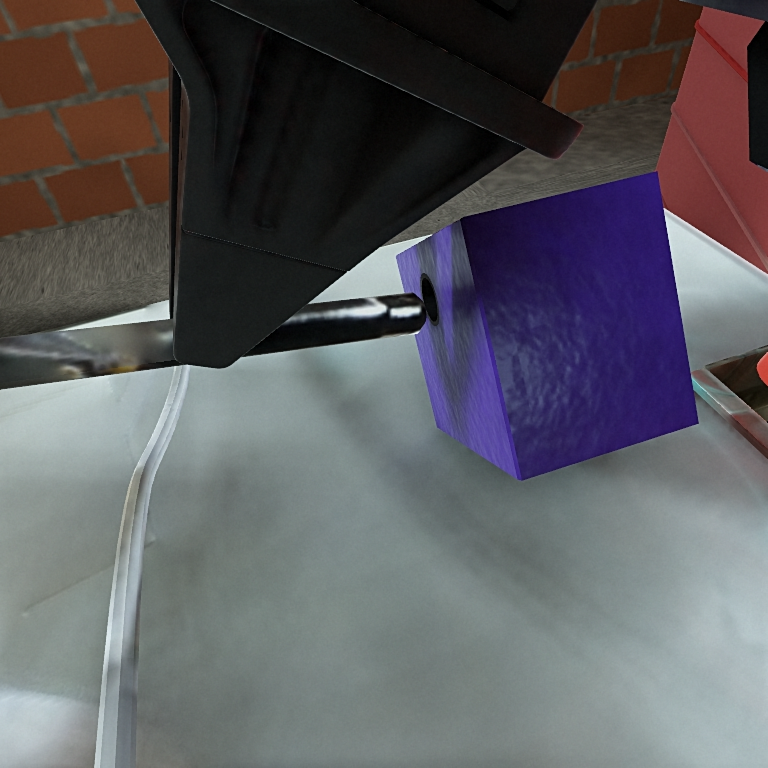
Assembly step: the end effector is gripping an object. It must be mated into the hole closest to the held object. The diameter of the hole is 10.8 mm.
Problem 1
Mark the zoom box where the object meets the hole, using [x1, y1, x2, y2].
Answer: [250, 240, 480, 470]
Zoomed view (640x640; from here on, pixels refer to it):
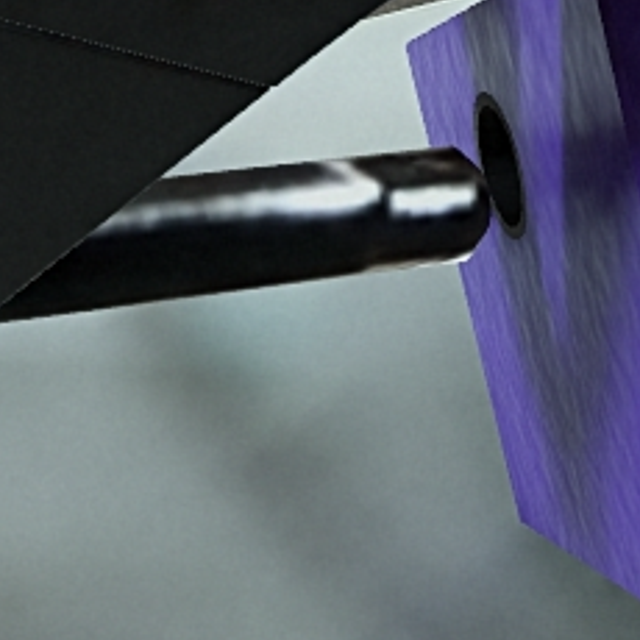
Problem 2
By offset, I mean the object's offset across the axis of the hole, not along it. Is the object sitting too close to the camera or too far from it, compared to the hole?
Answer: Too close
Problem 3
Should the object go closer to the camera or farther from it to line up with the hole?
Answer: Farther
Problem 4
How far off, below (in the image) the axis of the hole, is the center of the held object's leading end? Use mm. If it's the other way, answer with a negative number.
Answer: +2.4
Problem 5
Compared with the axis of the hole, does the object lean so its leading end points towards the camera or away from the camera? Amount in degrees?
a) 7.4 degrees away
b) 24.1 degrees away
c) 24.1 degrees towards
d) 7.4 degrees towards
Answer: a
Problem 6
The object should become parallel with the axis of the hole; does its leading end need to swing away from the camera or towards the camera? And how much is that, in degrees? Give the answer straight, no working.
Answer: towards, 7.4 degrees
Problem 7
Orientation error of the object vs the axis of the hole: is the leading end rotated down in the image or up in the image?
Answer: down
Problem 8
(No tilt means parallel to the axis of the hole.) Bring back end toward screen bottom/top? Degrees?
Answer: Toward screen bottom, 7.2°
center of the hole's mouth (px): [499, 166]
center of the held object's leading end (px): [477, 201]
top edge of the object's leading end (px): [471, 149]
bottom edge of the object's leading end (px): [484, 252]
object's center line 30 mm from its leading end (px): [132, 243]
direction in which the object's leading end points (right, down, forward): [0.94, -0.15, 0.29]
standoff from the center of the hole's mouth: 3.0 mm
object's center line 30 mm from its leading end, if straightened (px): [138, 290]
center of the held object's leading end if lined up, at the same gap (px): [467, 175]
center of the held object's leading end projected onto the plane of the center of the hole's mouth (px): [509, 192]
